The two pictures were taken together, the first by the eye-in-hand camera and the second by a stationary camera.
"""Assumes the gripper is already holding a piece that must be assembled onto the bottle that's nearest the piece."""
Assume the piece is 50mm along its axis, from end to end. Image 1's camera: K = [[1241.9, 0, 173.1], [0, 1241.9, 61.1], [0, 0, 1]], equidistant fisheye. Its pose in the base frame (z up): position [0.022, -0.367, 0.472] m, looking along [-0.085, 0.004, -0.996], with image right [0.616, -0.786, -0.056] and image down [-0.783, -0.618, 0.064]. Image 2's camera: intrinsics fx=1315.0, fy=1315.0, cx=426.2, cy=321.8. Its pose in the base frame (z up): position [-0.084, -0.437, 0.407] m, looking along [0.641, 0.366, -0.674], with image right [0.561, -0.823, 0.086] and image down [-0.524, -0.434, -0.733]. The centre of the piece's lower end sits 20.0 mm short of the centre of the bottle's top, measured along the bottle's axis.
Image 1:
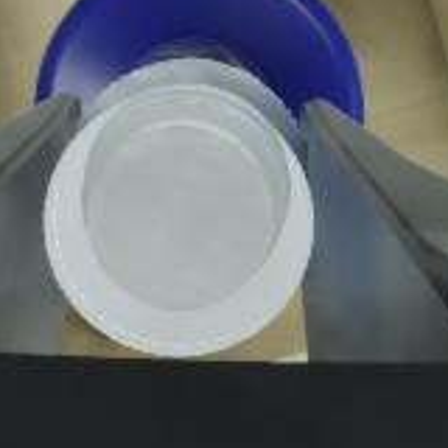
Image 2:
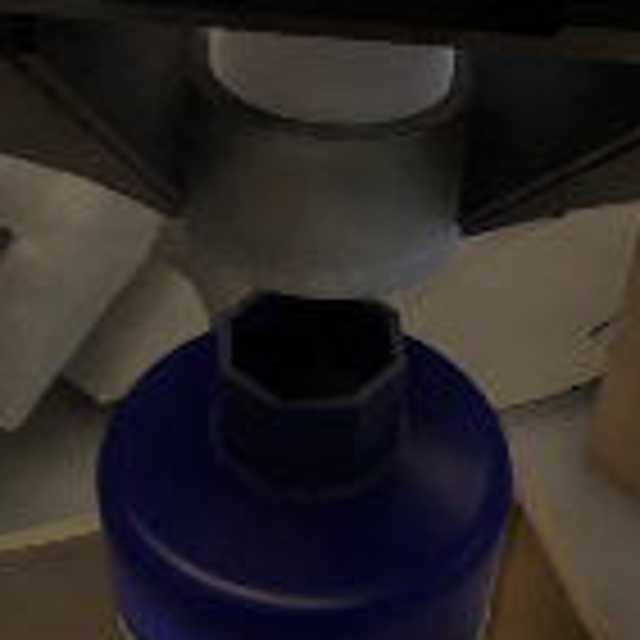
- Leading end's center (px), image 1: [189, 174]
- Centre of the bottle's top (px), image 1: [192, 130]
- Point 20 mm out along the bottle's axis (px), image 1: [185, 150]
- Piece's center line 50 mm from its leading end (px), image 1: [177, 226]
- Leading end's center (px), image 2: [322, 215]
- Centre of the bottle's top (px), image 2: [311, 340]
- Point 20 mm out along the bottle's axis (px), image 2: [316, 197]
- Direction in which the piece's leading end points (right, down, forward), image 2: [-0.10, 0.78, 0.62]
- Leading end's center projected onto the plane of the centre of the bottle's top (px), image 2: [316, 358]
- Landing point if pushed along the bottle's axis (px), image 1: [196, 151]
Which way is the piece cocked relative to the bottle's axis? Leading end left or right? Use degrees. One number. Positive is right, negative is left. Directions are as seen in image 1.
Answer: -1.3
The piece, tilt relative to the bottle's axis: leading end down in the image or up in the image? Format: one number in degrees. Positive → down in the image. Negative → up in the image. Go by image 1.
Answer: 4.2
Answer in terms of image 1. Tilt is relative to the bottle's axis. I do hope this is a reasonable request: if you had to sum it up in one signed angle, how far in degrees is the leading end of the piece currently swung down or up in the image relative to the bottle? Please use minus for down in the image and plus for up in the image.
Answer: -4.2°
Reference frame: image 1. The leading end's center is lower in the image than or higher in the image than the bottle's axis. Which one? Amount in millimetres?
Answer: Lower, 2.9 mm
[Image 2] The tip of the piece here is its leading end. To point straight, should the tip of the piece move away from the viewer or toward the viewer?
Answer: away
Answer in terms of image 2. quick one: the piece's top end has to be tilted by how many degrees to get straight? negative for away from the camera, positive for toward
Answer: +4.2°
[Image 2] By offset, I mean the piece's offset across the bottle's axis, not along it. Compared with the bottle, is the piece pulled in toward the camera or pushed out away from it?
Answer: Pulled in
